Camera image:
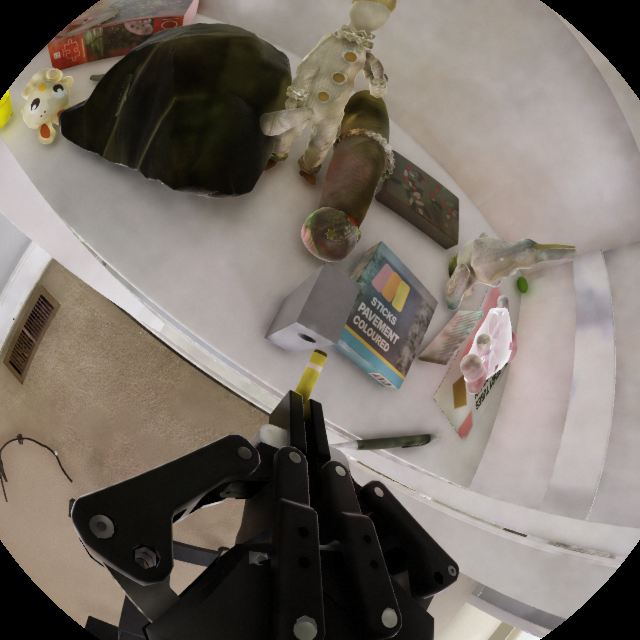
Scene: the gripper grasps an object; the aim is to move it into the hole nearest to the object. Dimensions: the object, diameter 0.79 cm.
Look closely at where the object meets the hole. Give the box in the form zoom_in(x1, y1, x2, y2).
zoom_in(270, 290, 370, 390)
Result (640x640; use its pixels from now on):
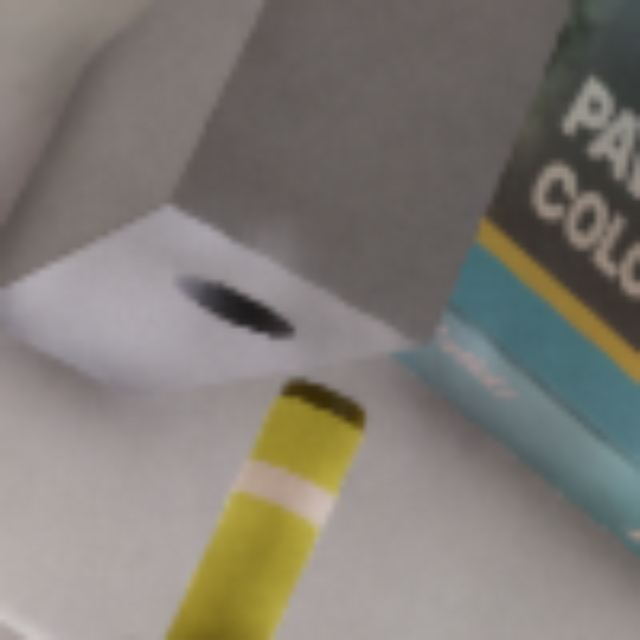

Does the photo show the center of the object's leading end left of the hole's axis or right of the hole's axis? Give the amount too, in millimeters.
Right, 10.2 mm

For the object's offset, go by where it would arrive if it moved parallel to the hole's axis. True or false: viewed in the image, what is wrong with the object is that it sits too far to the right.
True

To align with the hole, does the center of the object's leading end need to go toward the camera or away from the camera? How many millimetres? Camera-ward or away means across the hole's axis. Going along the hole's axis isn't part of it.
Hard to tell from this view: probably between 0.0 mm and 10.0 mm away. I'd look again from closer, or from another side.

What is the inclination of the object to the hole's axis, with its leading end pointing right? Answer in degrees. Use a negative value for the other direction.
0

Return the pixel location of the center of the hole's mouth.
[234, 307]

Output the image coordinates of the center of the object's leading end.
[328, 396]

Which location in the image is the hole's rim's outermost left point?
[174, 280]

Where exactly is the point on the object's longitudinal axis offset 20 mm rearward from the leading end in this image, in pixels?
[227, 617]

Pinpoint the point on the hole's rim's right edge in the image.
[294, 335]

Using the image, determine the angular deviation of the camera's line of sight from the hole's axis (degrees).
76°

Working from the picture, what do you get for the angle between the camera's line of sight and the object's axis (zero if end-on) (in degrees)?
78°

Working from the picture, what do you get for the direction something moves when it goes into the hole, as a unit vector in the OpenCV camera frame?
[0.40, -0.86, 0.32]

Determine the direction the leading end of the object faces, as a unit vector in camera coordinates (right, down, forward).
[0.40, -0.86, 0.31]

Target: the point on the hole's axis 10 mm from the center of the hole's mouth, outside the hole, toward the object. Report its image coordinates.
[185, 413]

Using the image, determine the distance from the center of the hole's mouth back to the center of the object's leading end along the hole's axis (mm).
4.5 mm

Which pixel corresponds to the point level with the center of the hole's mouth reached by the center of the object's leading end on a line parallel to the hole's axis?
[349, 348]

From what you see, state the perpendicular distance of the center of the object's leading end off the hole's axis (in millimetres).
10.8 mm
